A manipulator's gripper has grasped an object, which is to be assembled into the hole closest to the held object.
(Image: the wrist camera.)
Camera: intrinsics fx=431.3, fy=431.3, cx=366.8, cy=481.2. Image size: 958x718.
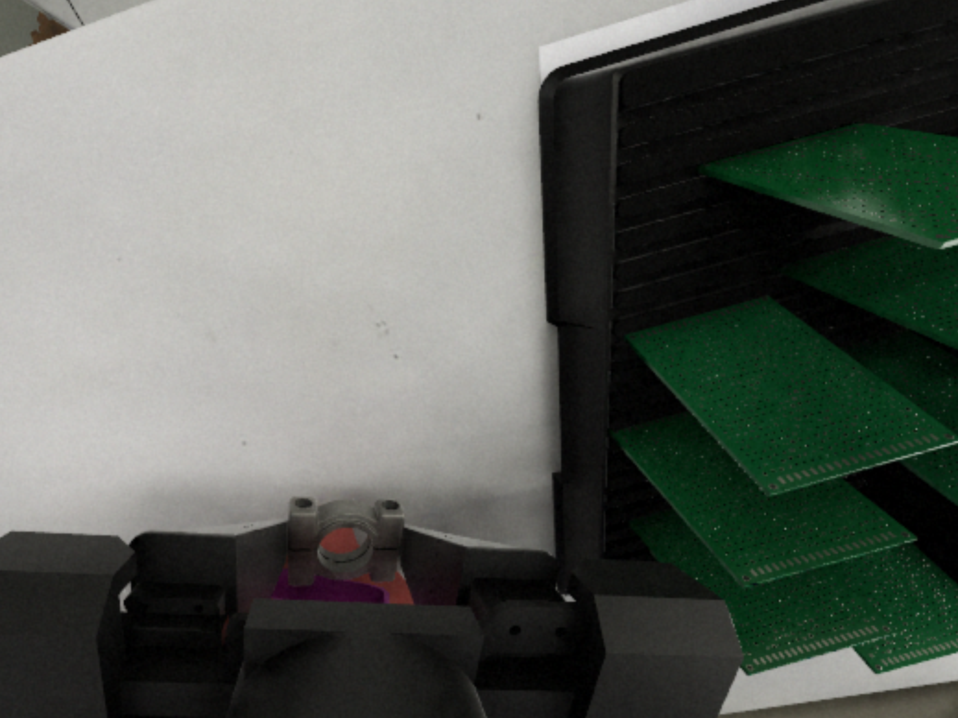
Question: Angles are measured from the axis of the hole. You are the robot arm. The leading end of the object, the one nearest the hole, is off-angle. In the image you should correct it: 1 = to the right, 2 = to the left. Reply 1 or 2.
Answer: 2

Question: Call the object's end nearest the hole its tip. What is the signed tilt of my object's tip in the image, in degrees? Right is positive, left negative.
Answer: 9°

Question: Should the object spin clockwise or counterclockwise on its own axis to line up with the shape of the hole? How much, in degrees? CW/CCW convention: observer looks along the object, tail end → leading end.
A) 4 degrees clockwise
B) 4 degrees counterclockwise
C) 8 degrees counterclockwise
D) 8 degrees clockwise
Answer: D

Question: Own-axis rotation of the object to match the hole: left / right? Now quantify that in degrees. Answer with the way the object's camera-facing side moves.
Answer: 8 degrees left

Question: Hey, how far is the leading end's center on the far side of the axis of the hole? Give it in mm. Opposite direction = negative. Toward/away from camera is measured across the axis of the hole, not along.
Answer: 6

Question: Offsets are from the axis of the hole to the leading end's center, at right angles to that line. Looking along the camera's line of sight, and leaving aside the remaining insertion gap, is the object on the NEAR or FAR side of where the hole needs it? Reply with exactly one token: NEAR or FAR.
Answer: FAR

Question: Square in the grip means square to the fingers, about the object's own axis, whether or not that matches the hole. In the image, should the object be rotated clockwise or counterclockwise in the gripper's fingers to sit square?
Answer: clockwise

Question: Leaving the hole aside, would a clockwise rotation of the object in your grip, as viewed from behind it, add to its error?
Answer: No

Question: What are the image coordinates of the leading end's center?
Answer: (340, 576)

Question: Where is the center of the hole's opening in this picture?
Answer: (328, 591)

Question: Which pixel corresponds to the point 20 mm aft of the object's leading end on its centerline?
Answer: (343, 541)

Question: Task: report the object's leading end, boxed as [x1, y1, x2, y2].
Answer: [287, 566, 393, 588]

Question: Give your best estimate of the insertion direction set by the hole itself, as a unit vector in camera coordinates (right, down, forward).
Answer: [-0.26, 0.85, 0.46]

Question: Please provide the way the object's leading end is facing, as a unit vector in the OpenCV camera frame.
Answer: [-0.10, 0.88, 0.46]

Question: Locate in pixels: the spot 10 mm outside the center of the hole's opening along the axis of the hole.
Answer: (333, 575)

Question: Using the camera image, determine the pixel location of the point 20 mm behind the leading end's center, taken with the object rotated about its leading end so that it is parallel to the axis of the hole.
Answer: (350, 542)

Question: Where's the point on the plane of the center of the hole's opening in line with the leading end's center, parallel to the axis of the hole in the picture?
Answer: (337, 585)
